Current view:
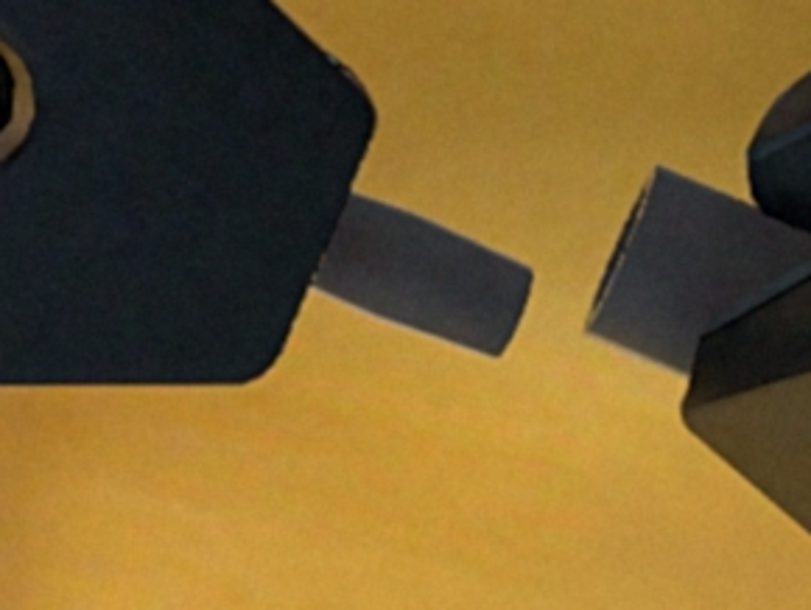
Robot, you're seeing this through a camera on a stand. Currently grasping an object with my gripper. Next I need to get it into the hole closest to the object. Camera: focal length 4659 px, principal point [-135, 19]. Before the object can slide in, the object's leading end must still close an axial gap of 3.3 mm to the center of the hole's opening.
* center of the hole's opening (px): [620, 251]
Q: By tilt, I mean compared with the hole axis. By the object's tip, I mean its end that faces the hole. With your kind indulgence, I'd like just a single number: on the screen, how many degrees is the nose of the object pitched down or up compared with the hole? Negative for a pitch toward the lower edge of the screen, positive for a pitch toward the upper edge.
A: +2°
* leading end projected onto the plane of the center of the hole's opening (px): [579, 342]
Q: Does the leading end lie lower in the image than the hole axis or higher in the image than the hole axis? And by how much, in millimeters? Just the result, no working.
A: 4.6 mm lower
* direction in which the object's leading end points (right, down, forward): [0.93, 0.37, 0.04]
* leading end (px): [513, 313]
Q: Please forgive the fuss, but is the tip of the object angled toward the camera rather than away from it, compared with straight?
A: No
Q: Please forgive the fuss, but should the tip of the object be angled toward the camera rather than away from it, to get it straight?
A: Yes
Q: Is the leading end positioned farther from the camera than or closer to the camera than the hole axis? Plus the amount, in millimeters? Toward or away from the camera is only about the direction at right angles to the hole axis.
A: Hard to tell from this view: probably between 2.0 mm closer and 9.0 mm farther. A closer look or another angle would help.
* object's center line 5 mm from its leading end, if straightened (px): [413, 269]
